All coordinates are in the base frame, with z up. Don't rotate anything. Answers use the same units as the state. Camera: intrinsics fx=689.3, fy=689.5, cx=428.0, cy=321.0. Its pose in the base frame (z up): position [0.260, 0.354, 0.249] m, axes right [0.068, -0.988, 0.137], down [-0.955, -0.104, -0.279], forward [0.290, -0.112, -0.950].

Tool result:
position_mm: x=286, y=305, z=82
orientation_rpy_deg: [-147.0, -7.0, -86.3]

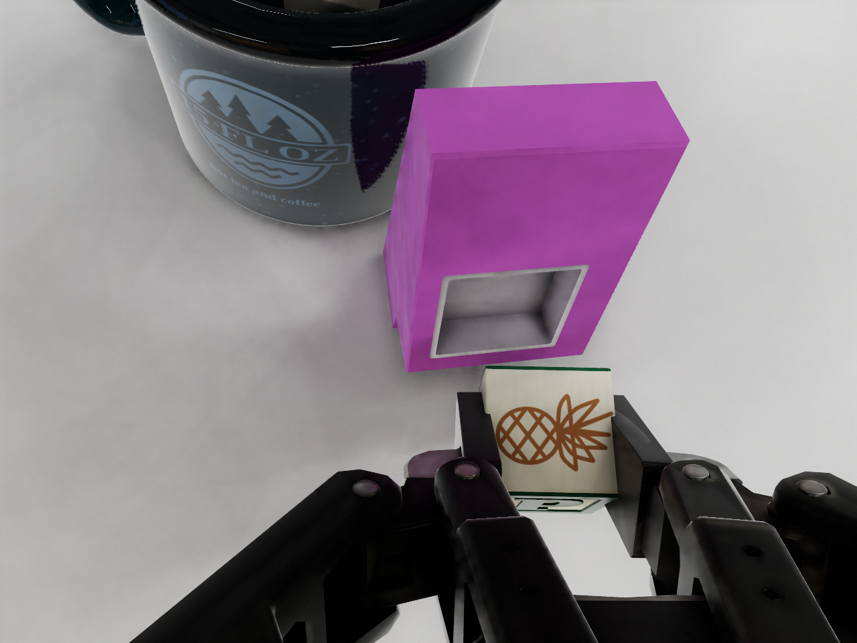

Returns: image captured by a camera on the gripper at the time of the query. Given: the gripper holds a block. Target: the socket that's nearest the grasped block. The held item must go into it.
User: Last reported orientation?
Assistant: [-147.0, -7.0, -86.3]

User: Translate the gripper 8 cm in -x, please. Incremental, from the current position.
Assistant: x=-80, y=0, z=0

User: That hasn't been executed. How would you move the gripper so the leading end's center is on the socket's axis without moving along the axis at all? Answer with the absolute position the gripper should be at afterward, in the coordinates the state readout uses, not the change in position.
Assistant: x=286, y=310, z=85
